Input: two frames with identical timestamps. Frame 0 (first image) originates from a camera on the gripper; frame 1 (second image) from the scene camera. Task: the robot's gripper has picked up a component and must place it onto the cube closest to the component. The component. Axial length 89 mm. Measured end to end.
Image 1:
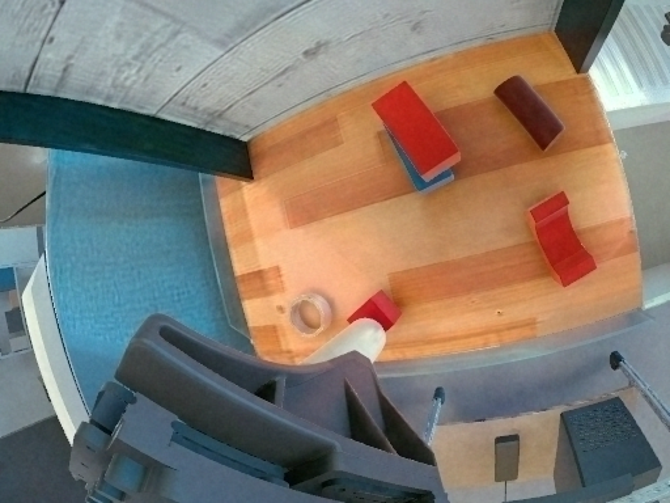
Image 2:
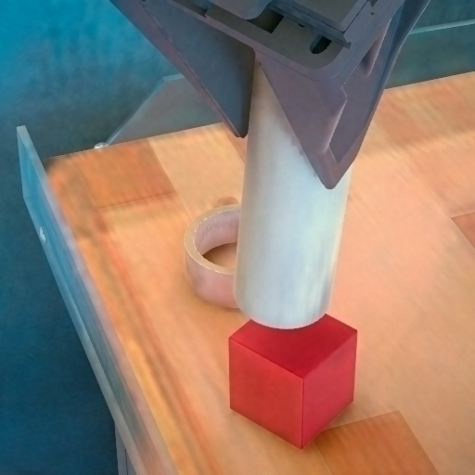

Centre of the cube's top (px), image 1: (369, 322)
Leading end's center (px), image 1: (366, 336)
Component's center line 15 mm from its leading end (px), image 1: (360, 343)
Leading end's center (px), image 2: (281, 295)
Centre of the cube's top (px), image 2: (293, 333)
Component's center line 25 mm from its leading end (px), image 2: (289, 231)
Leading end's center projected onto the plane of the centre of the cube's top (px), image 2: (280, 343)
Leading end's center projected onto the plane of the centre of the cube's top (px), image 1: (374, 328)
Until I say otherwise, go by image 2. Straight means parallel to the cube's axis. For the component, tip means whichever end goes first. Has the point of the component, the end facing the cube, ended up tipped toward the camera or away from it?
Away from it
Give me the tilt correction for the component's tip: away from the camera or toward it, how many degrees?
Toward the camera, 3°
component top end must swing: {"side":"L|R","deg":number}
{"side":"L","deg":4}
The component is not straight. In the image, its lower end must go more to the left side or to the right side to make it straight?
right
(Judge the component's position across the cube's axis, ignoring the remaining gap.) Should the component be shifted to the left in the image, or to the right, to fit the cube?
It should be shifted to the right.
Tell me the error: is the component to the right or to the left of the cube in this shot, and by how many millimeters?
To the left, 3.7 millimeters
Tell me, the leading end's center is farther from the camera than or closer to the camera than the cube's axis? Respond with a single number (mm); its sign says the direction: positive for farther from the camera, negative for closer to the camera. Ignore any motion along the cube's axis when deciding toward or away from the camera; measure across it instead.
-4.9
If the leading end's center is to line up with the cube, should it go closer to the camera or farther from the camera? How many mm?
4.9 mm farther
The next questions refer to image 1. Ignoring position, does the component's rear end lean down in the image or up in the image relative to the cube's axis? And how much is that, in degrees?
4° up
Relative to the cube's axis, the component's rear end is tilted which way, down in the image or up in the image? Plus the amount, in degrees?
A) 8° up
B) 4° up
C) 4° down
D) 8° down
B
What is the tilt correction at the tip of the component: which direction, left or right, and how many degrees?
Right, 3°
